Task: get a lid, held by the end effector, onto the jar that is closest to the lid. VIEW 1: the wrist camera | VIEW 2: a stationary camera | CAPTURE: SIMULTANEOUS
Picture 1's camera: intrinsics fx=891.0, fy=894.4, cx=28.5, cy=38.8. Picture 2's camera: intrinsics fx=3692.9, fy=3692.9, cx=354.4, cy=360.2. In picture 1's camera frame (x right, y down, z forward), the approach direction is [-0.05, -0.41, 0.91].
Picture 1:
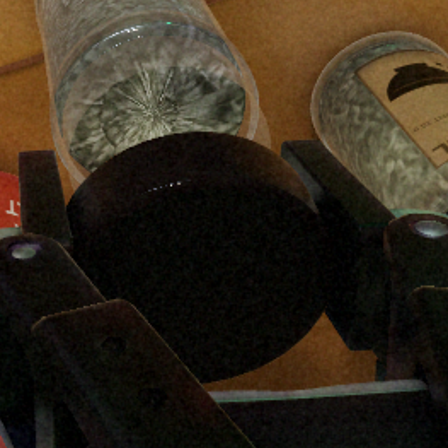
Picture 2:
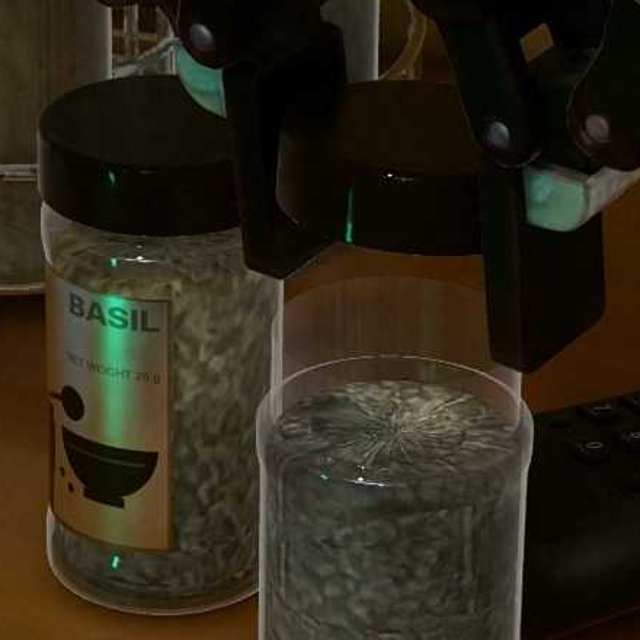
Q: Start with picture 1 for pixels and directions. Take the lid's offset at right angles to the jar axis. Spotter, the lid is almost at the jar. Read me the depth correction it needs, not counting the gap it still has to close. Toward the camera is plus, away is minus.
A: +2 mm

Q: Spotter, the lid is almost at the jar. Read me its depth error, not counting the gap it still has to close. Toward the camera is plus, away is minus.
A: -2 mm

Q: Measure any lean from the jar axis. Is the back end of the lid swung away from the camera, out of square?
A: Yes

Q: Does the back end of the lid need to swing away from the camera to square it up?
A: No

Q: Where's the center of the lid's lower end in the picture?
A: (184, 238)

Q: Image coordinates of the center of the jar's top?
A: (156, 121)

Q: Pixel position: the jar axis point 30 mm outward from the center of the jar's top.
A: (186, 204)

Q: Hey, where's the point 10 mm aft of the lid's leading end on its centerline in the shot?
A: (197, 278)

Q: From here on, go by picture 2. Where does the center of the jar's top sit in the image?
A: (395, 411)

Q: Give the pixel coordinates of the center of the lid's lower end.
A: (419, 203)

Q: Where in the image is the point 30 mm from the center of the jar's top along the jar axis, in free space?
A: (400, 240)

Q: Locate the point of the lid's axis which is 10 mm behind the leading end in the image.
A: (424, 143)

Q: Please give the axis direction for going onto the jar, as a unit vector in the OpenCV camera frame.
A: [-0.02, 0.90, 0.44]

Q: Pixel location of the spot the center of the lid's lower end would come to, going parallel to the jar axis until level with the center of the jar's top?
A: (413, 407)

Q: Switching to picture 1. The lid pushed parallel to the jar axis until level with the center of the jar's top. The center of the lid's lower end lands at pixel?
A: (150, 134)
